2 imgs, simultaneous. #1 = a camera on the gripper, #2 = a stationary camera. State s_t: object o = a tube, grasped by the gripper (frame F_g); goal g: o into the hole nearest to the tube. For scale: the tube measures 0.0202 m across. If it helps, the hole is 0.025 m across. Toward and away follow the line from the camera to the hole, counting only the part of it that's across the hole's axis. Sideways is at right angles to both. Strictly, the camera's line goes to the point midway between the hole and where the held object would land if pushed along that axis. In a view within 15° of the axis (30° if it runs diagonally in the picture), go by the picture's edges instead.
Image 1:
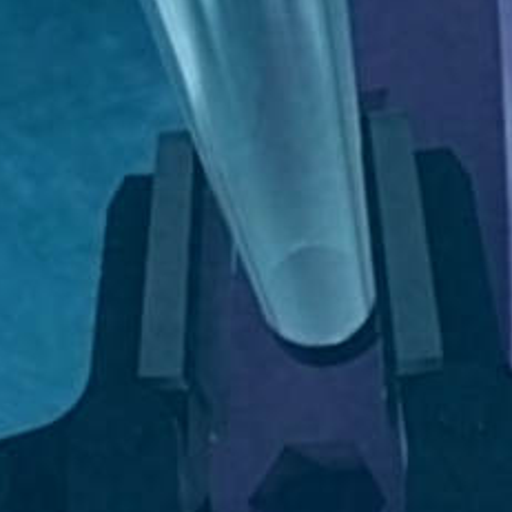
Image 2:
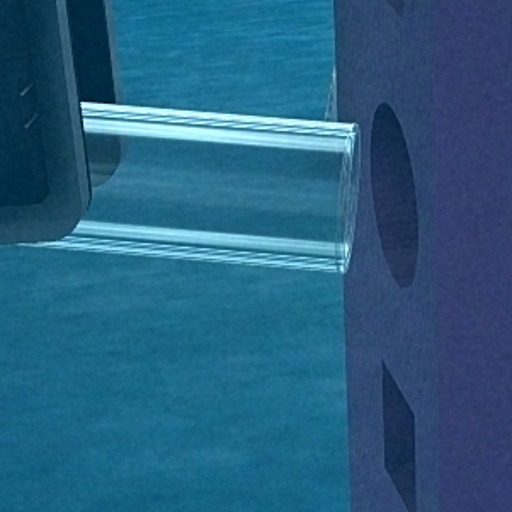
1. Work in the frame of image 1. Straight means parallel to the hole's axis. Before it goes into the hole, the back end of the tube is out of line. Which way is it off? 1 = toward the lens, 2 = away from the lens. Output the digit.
1

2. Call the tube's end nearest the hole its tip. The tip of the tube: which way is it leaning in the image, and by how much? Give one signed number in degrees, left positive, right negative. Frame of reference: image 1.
10°

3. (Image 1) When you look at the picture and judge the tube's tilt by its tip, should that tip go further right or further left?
The tip should go further right.
